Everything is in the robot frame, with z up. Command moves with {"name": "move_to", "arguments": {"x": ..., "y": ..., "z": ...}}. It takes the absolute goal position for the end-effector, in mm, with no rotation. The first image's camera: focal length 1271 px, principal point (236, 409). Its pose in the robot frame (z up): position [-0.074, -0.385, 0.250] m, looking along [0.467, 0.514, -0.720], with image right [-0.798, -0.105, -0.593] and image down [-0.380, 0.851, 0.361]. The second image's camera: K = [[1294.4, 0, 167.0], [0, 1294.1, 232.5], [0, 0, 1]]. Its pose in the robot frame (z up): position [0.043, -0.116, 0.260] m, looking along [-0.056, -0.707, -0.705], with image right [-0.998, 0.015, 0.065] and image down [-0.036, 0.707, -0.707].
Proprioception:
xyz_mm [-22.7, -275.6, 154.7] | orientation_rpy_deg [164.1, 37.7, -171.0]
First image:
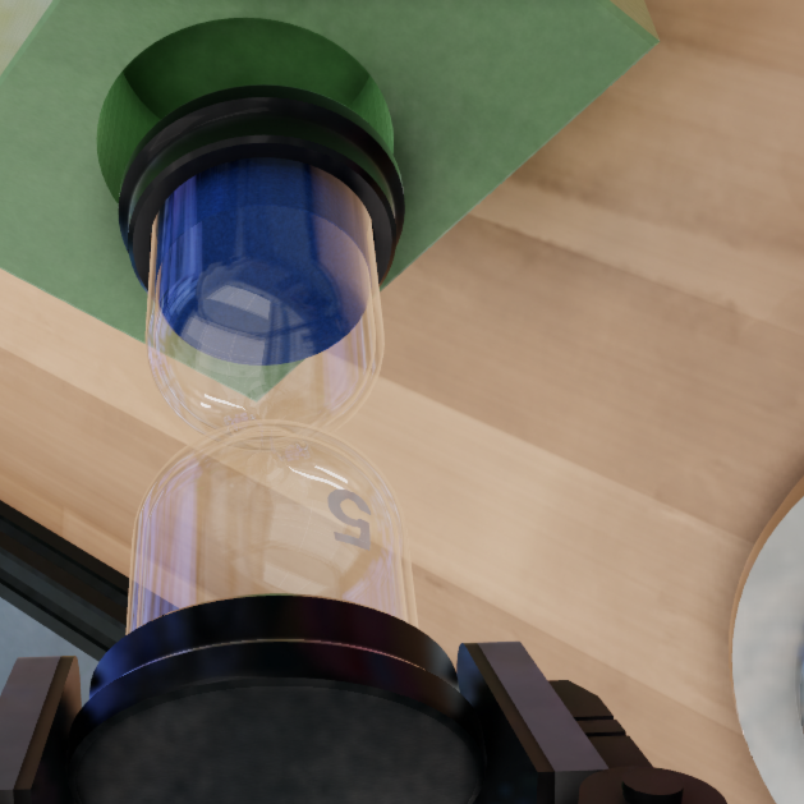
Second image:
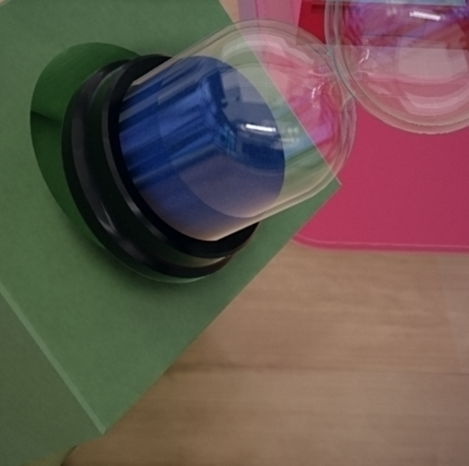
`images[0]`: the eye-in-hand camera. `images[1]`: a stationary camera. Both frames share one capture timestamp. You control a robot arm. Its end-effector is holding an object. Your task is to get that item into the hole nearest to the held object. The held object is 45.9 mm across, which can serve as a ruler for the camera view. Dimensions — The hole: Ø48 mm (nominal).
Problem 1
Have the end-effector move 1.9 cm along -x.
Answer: {"name": "move_to", "arguments": {"x": -41.7, "y": -275.6, "z": 154.7}}

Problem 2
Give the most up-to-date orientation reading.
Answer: [164.1, 37.7, -171.0]

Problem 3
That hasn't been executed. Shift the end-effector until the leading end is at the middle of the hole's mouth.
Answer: {"name": "move_to", "arguments": {"x": -18.1, "y": -282.9, "z": 154.2}}
